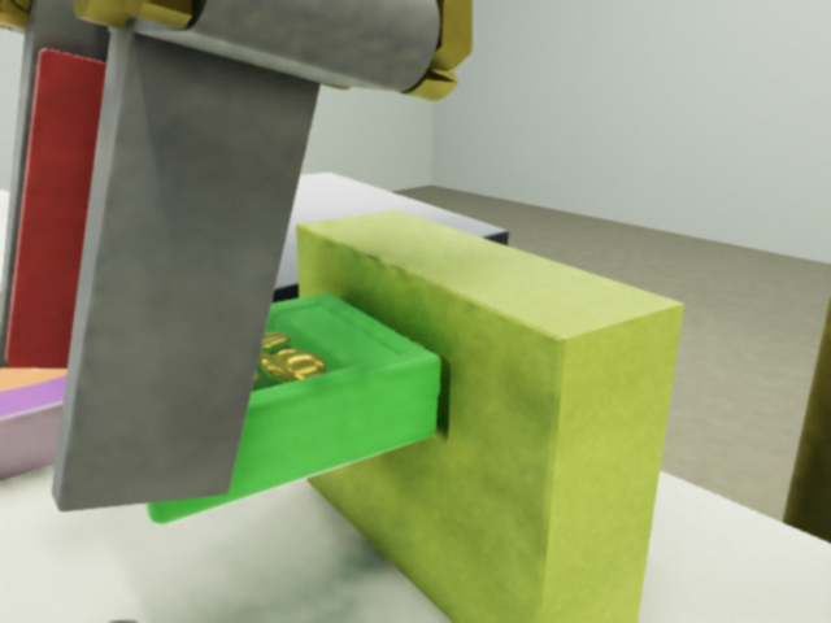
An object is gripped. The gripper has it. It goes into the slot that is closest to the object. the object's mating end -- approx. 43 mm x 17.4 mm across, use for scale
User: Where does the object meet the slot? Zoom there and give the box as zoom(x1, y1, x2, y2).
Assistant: zoom(220, 250, 520, 550)
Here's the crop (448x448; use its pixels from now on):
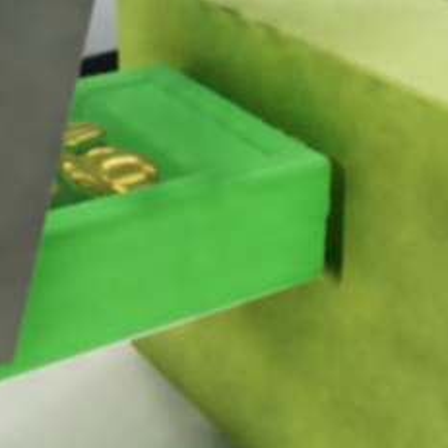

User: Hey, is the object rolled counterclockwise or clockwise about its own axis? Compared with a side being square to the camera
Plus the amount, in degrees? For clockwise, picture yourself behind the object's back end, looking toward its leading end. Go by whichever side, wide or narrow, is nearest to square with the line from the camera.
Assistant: 27.8° clockwise

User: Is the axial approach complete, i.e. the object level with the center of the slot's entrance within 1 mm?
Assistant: yes

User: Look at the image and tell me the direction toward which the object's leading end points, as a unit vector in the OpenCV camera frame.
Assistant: [0.82, -0.18, 0.54]

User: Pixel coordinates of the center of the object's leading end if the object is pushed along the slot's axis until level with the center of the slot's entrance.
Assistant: [247, 157]

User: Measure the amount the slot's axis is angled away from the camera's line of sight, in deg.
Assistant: 59.9

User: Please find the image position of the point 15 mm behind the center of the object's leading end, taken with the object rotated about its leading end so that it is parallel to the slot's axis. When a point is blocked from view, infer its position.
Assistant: [146, 184]

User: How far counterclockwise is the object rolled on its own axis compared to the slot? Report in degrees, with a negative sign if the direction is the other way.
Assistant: -0.7

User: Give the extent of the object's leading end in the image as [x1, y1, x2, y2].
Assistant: [167, 58, 336, 278]

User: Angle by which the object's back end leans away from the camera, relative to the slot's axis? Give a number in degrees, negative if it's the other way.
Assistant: 0.8

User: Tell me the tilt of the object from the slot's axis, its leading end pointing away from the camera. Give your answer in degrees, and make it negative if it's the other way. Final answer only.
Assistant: -0.8

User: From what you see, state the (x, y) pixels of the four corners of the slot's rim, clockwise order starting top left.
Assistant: [167, 67], [345, 164], [341, 296], [170, 177]

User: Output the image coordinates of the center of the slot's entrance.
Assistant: [246, 172]

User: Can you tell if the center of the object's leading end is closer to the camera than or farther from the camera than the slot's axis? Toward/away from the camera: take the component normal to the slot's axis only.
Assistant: closer

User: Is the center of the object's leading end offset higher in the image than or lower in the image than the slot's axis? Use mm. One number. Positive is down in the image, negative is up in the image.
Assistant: -1.9

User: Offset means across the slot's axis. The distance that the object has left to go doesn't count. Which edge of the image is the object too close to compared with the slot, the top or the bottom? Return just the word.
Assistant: top

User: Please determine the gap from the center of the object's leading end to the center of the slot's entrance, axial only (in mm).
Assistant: 0.9

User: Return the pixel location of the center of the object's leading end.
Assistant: [242, 159]

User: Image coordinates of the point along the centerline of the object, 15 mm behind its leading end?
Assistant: [145, 183]

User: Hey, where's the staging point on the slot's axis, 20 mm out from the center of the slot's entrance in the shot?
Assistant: [118, 207]
